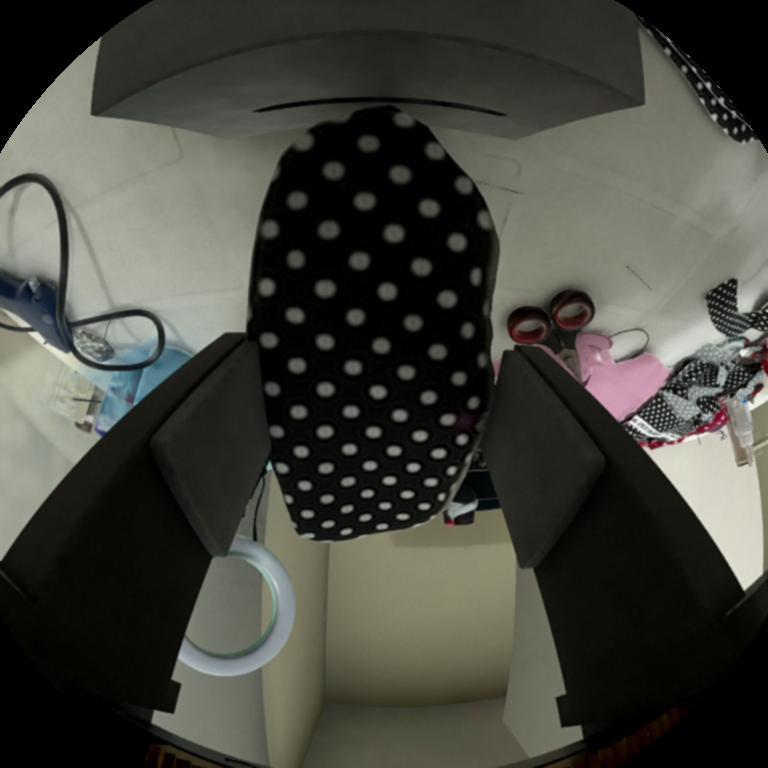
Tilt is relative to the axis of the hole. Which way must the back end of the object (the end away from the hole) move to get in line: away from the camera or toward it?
Away from the camera
